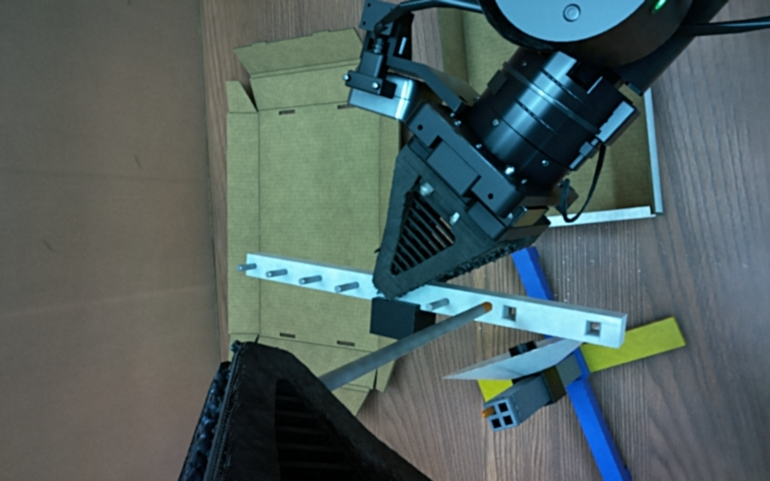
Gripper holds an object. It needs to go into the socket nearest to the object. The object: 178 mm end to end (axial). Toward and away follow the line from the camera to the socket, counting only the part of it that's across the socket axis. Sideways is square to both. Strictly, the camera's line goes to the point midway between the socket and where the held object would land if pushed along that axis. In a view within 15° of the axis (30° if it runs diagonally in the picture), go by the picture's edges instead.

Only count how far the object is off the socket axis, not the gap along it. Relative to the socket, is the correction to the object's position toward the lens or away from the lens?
Toward the lens
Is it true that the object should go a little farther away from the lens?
No
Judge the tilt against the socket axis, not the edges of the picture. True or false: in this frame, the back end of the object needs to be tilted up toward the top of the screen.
True
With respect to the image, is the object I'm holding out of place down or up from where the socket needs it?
up
